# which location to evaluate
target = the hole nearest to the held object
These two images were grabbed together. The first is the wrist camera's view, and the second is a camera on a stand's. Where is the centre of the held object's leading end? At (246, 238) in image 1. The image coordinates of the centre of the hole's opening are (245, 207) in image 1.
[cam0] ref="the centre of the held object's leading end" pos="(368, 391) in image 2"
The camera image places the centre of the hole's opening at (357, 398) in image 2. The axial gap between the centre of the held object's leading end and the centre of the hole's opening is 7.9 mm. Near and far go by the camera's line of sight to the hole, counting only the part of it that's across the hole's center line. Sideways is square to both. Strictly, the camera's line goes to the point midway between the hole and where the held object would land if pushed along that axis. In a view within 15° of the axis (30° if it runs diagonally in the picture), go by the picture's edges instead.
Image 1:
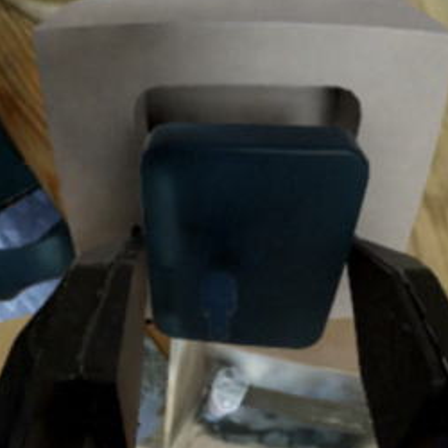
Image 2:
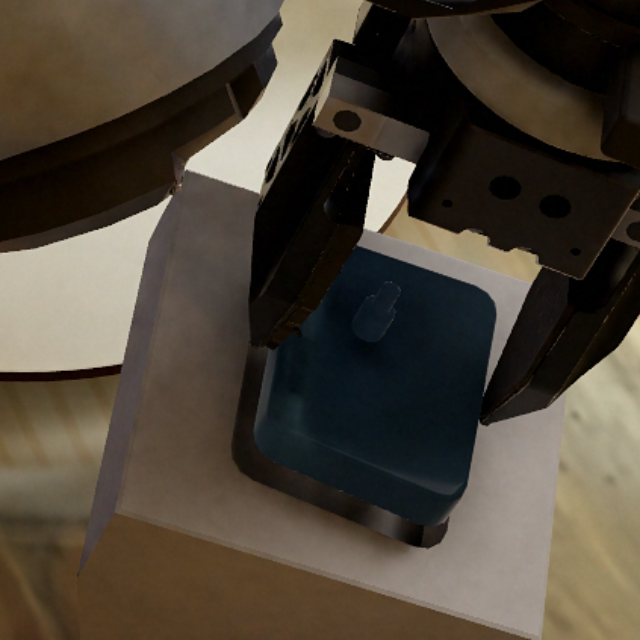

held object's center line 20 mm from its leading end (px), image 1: (252, 297)
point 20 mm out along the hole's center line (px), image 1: (250, 262)
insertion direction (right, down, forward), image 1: [0.03, -0.55, 0.83]
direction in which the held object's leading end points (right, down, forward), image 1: [0.03, -0.51, 0.86]
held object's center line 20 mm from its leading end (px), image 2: (402, 338)
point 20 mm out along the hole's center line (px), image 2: (390, 349)
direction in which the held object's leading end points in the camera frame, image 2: [-0.35, 0.58, 0.74]
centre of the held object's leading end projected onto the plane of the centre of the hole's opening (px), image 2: (355, 410)
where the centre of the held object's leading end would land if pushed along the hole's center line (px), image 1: (245, 217)
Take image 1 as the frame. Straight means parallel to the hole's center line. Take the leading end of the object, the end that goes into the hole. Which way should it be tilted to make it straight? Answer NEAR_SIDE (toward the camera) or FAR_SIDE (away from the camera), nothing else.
NEAR_SIDE
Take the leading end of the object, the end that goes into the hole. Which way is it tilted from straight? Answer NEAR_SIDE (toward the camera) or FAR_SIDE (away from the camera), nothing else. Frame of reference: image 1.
FAR_SIDE
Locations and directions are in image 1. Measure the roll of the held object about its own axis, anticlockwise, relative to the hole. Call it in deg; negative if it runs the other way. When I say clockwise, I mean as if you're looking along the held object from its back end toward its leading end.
-1
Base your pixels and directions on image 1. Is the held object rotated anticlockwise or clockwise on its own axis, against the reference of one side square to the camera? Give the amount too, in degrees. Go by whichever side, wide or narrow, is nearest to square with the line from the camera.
8 deg clockwise
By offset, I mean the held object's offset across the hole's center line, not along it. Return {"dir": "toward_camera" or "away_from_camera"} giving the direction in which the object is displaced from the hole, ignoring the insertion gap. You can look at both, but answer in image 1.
{"dir": "away_from_camera"}
